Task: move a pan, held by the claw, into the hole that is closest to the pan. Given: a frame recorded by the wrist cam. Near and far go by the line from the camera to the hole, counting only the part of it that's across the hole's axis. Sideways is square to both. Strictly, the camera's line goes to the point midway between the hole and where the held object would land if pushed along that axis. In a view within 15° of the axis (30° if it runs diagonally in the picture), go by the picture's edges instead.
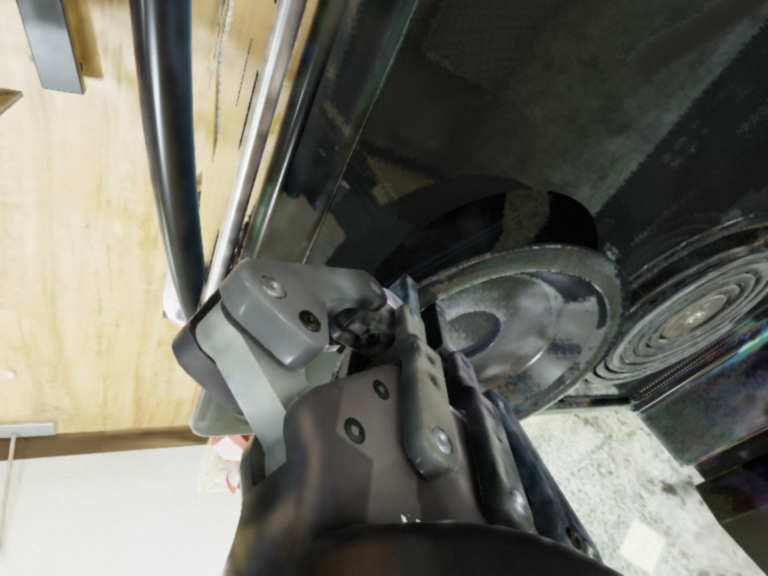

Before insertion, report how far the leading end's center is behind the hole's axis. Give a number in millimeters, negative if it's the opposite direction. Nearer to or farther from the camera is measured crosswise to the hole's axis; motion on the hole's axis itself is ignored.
10.7
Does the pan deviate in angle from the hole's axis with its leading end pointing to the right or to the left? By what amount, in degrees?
Right, 1°
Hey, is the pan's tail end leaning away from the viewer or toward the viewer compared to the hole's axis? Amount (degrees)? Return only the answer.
Toward, 5°
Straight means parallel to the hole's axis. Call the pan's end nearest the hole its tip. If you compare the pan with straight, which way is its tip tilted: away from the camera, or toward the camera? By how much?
Away from the camera, 5 degrees
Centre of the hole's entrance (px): (475, 304)
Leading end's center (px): (462, 332)
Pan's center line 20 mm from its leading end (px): (474, 355)
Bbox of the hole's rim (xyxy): [350, 189, 596, 378]
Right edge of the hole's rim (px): (597, 237)
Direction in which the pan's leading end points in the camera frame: [-0.23, -0.65, 0.72]
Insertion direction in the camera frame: [-0.29, -0.70, 0.66]
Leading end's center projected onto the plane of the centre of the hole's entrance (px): (457, 324)
